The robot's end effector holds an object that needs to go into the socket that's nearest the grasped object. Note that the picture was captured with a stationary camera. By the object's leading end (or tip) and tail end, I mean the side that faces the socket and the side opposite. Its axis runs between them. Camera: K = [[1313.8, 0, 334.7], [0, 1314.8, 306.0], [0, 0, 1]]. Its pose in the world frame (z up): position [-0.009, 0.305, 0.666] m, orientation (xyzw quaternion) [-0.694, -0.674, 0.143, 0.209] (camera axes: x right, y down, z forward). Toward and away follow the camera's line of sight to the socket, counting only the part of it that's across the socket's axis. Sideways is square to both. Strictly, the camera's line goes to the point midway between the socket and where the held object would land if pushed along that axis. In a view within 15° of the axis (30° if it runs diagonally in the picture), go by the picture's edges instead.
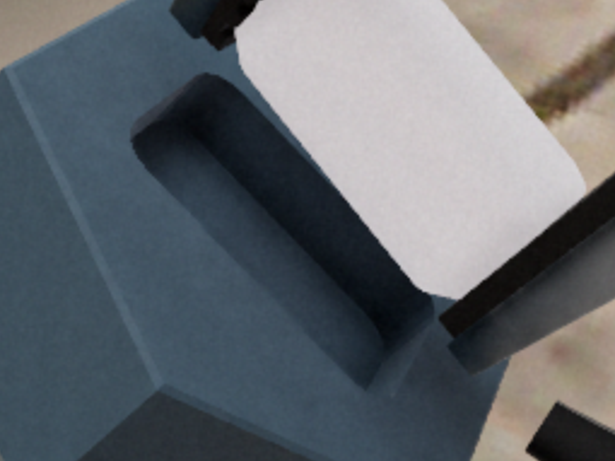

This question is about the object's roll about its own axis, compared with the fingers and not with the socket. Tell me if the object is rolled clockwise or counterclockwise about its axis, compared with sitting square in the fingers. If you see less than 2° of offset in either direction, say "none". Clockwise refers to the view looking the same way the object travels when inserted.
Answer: none
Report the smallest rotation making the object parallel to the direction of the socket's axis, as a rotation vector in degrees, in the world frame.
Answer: [-1, 0, 0]
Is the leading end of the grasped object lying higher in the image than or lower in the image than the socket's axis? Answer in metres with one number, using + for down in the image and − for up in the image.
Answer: 0.000
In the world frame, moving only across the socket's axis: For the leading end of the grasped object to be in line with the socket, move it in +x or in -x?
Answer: +x
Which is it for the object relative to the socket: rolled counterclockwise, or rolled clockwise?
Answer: clockwise
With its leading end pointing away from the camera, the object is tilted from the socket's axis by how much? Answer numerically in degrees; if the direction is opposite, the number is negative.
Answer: 0.3
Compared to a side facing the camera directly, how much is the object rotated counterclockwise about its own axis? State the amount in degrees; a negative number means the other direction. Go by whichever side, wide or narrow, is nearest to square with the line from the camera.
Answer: -8.7
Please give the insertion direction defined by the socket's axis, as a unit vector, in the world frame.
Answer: [0.21, -0.61, -0.76]
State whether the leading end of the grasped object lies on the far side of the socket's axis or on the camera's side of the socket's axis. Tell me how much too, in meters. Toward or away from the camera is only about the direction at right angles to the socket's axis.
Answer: 0.003 m to the far side
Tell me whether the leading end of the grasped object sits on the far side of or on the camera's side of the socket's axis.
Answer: far side
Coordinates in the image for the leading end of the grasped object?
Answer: (366, 160)
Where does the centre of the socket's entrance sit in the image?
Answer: (294, 227)
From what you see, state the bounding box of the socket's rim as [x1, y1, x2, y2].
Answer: [114, 62, 443, 414]
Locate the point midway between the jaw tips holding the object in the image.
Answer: (378, 150)
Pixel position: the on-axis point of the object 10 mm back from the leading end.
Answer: (424, 106)
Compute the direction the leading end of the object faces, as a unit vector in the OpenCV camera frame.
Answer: [-0.65, 0.56, 0.52]
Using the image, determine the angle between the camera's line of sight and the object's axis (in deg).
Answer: 64.2
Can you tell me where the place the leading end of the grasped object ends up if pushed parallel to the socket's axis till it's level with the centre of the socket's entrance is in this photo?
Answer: (302, 219)
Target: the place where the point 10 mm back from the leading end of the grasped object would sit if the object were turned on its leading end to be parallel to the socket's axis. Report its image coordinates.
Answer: (425, 107)
